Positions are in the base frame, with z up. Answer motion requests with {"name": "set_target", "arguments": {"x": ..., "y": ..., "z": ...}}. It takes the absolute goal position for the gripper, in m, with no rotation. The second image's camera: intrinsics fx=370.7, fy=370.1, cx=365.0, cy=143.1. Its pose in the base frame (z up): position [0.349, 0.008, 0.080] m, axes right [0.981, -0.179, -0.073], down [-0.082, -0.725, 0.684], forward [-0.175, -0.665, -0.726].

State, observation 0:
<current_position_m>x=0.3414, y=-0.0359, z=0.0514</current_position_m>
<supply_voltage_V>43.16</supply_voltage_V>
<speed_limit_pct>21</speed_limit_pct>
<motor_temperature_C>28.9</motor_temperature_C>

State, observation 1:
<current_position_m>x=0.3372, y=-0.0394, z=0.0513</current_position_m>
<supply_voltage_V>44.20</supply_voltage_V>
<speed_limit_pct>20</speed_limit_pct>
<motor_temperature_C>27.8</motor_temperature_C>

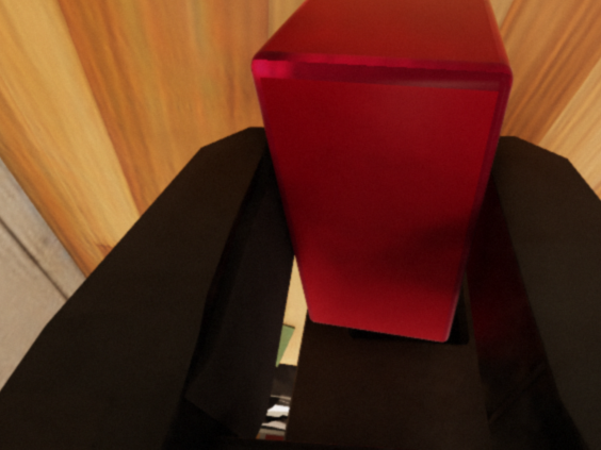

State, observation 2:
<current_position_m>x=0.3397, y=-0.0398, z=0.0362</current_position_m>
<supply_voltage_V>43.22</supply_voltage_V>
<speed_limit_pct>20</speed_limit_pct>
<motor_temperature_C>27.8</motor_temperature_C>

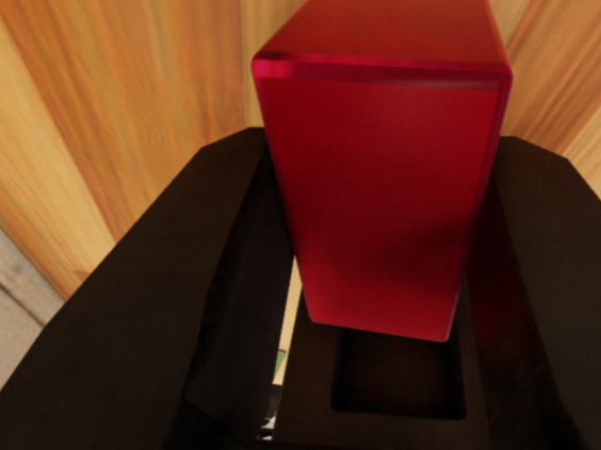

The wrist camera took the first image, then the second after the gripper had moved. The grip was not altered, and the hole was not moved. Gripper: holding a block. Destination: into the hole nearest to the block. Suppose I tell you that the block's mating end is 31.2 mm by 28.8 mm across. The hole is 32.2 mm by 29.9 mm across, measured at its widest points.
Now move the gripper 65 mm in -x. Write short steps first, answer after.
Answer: Now at x=0.3397, y=-0.0398, z=0.0362
Move by x=-0.0650, y=0.0000, z=0.0000
x: 0.3397 - 0.0650 = 0.2747
y: -0.0398 + 0.0000 = -0.0398
z: 0.0362 + 0.0000 = 0.0362
Answer: {"name": "set_target", "arguments": {"x": 0.2747, "y": -0.0398, "z": 0.0362}}
